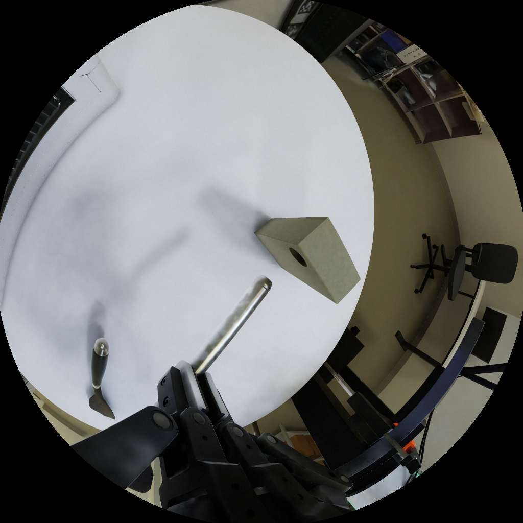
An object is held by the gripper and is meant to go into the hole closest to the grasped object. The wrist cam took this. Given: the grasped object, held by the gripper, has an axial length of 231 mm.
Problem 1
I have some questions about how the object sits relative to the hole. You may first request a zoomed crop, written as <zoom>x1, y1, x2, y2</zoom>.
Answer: <zoom>190, 210, 320, 340</zoom>
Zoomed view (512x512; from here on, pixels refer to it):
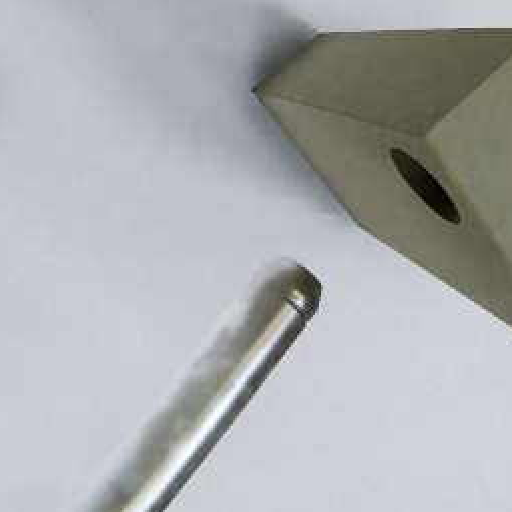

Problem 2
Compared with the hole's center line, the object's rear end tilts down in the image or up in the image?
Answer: down

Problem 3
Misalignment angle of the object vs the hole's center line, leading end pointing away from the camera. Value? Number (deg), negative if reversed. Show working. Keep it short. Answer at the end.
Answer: If it were straight, the object would be seen about 88° from end-on
It's seen about 72° from end-on
Its rear end leans 88 - 72 = 16° closer to the camera, so its leading end points farther from the camera
Final answer: 16

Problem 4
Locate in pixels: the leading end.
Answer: [304, 267]

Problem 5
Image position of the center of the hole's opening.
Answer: [424, 186]

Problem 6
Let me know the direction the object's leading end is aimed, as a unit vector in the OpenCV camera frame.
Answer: [0.57, -0.74, 0.36]

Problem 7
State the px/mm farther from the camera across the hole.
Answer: 1.5

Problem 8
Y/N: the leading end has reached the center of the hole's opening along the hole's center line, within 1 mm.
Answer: no

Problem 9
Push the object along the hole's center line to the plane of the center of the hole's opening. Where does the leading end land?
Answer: [411, 172]
